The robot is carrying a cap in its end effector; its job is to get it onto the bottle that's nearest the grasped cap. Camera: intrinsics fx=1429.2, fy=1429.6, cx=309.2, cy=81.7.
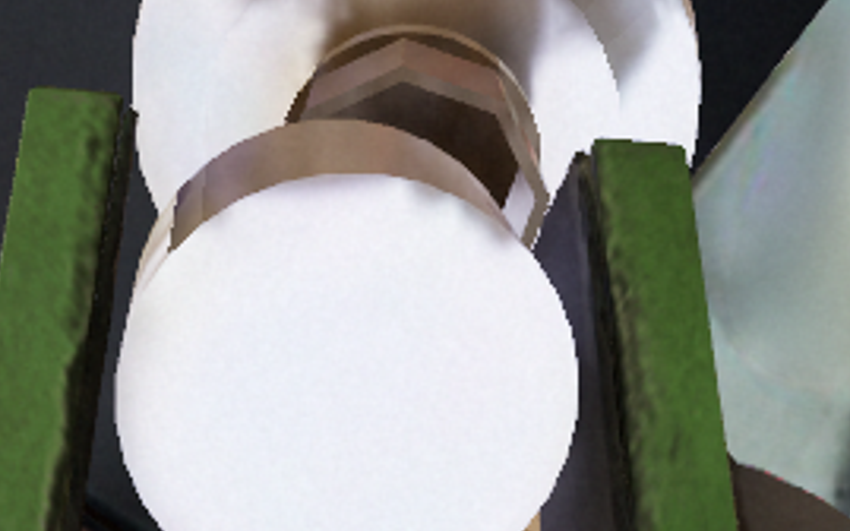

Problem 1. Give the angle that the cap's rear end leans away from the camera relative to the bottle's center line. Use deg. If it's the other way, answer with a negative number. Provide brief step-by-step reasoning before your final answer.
Leading end at [331, 311]
20 mm back along its center line: [350, 407]
If it were straight, that would be at [315, 410]
The difference has a component of 5.2 px nearer to the camera
At about 13.4 px/mm, that's 5.2 / 13.4 = 0.4 mm
Its rear end leans asin(0.4 / 20) = 1° that way, so its leading end points further from the camera
Answer: -1
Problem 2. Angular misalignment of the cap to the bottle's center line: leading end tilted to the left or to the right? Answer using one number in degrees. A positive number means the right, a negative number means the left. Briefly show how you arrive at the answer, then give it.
Leading end at [331, 311]
20 mm back along its center line: [350, 407]
If it were straight, that would be at [315, 410]
The difference has a component of 34.8 px to the right
At about 14.3 px/mm, that's 34.8 / 14.3 = 2.4 mm
Its rear end leans asin(2.4 / 20) = 7° that way, so its leading end points to the left
Answer: -7
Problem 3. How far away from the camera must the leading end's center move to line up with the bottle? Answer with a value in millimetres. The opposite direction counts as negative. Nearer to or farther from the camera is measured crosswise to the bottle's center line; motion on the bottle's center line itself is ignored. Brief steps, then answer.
Leading end at [331, 311], bottle at [407, 205]
Gap along the axis ≈ 22.1 mm
Pushed straight on, it lands at [343, 234]
Its miss has a component of 34.3 px further from the camera
Scale that way ≈ 9.78 px/mm
Offset = 34.3 / 9.78 = 3.5 mm
Answer: -3.5
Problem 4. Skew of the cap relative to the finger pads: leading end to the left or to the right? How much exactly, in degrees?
0°
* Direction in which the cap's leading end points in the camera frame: [-0.05, -0.18, 0.98]
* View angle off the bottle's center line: 16°
